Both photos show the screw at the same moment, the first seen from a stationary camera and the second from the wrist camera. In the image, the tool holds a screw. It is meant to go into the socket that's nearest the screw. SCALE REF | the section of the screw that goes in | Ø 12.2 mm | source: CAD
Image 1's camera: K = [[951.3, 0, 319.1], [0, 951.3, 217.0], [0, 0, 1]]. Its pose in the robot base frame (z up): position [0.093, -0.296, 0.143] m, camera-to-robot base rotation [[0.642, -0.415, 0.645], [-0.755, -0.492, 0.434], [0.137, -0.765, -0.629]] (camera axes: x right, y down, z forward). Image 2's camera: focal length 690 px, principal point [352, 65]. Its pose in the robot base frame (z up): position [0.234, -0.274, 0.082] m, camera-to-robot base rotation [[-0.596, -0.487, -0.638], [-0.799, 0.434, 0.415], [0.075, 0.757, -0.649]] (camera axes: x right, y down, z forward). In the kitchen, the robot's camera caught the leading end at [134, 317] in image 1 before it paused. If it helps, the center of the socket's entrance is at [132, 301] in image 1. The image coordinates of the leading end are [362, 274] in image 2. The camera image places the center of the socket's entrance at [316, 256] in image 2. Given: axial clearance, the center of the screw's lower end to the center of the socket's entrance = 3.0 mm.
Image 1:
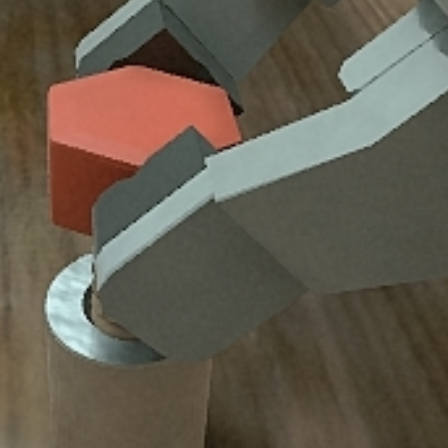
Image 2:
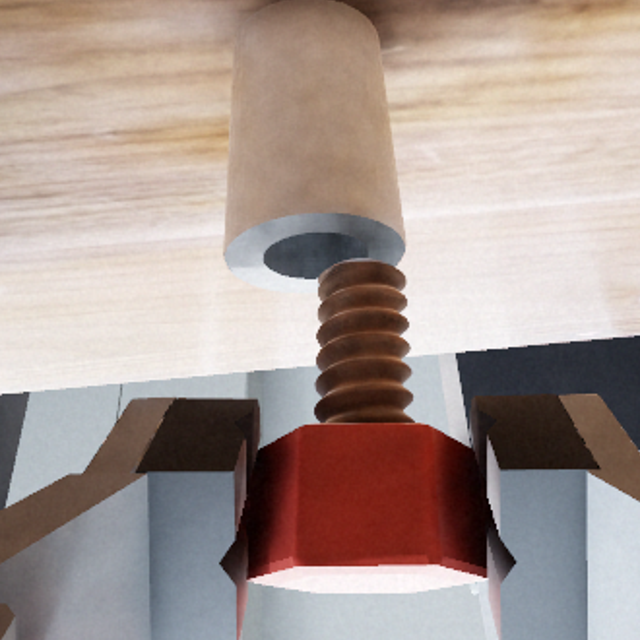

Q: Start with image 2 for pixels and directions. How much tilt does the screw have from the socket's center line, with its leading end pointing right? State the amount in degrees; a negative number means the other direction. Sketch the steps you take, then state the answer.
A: Leading end at [362, 274]
30 mm back along its center line: [365, 534]
If it were straight, that would be at [385, 535]
The difference has a component of 19.2 px left
At about 9.14 px/mm, that's 19.2 / 9.14 = 2.1 mm
Its back end leans asin(2.1 / 30) = 4° that way, so its leading end points right
So: 4
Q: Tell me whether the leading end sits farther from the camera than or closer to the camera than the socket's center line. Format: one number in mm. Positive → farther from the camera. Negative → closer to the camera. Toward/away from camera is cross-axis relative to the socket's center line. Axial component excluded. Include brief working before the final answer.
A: Image 2: leading end at [362, 274], socket at [316, 256]
Image 1: leading end at [134, 317], socket at [132, 301]
Let g be the gap along the axis, d the offset away from image 2's camera, and s the offset to the right in image 2
s ≈ 6.3 mm
In image 2 it looks 2.7 mm out along the axis: 0.9 g + 0.43 d - 0.01 s = 2.7
In image 1 it looks 0.4 mm across the axis (right is positive): -0.99 d + 0.1 s = 0.4
Solving: g = 3.0 mm, d = 0.2 mm
So: 0.2
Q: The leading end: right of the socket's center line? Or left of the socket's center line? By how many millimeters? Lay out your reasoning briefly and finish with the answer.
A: Leading end at [362, 274], socket at [316, 256]
Gap along the axis ≈ 3.0 mm
Pushed straight in, it lands at [360, 254]
Its miss has a component of 44.6 px right
Scale that way ≈ 7.12 px/mm
Offset = 44.6 / 7.12 = 6.3 mm
So: right, 6.3 mm
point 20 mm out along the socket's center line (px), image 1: [134, 199]
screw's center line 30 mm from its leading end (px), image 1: [142, 140]
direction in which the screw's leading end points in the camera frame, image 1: [-0.15, 0.81, 0.57]
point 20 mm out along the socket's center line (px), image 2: [322, 411]
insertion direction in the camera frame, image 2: [-0.07, -0.76, 0.65]
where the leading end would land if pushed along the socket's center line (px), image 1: [134, 332]
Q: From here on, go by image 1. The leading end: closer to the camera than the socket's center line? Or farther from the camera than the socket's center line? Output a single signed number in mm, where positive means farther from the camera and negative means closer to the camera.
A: -6.3
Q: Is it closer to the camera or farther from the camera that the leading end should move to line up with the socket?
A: farther
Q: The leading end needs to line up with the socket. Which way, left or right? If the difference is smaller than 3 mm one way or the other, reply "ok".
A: ok
